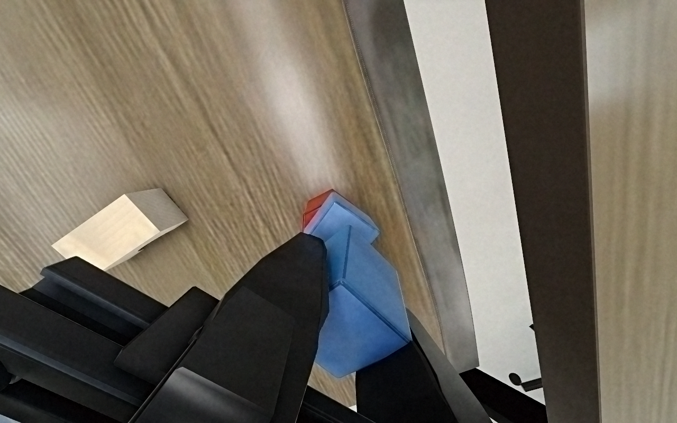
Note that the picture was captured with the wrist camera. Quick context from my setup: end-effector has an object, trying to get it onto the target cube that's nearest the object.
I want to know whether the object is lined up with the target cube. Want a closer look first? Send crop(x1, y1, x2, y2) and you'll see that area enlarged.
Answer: crop(210, 130, 440, 360)
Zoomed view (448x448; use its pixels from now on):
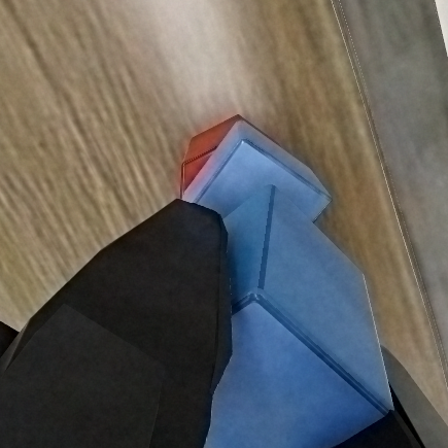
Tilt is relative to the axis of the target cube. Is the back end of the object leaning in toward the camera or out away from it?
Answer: away
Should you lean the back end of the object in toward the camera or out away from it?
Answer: toward
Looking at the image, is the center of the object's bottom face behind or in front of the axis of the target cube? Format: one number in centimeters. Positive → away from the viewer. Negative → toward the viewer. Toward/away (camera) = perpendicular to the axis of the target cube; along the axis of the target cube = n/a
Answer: 0.6
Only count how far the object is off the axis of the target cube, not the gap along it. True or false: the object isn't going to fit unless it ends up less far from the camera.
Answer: True
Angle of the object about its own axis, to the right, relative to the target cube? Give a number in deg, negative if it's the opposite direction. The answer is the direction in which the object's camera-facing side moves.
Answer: 9
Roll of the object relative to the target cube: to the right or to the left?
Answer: right
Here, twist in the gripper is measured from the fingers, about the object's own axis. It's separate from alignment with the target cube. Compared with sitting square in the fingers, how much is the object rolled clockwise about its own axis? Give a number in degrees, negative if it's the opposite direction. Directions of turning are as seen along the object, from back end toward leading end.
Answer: 8
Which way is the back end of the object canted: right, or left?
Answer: It's canted left.
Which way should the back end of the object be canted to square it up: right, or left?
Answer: It should be canted right.
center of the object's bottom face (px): (266, 268)
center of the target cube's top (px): (253, 216)
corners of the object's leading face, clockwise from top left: (170, 260), (270, 180), (368, 277), (263, 341)
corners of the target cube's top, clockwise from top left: (243, 134), (335, 200), (261, 289), (170, 232)
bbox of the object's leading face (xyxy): [170, 180, 368, 341]
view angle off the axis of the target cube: 23 deg
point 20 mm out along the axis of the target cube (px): (260, 255)
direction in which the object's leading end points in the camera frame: [0.11, -0.39, 0.91]
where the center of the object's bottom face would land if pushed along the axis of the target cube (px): (259, 236)
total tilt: 14 deg
